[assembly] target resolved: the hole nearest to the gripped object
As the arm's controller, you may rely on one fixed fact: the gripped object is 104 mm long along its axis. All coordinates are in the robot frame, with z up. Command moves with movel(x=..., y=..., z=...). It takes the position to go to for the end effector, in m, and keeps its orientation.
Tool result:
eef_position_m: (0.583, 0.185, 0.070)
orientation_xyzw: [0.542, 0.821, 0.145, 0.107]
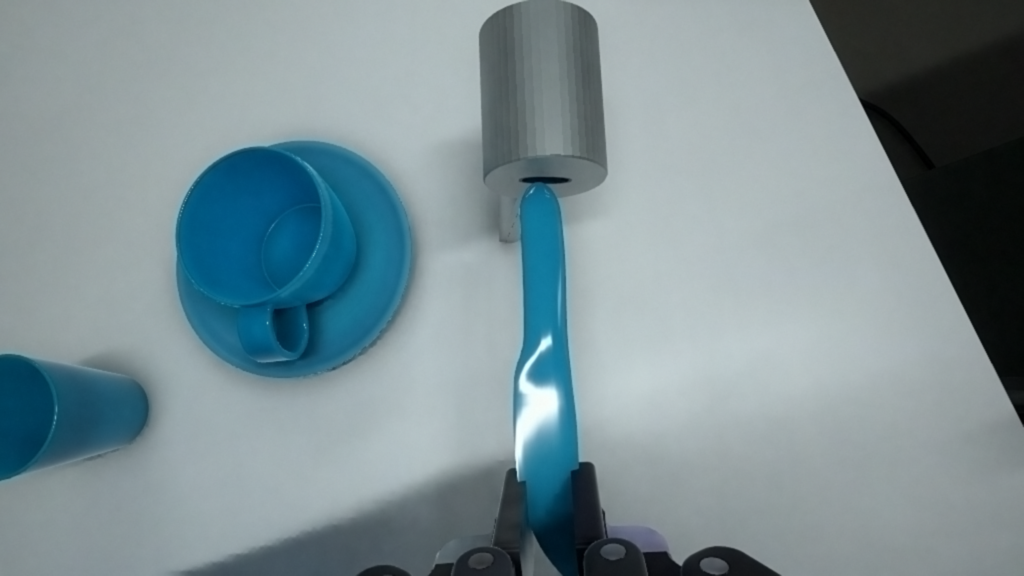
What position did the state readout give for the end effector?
(0.583, 0.185, 0.070)

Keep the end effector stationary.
movel(x=0.583, y=0.185, z=0.070)
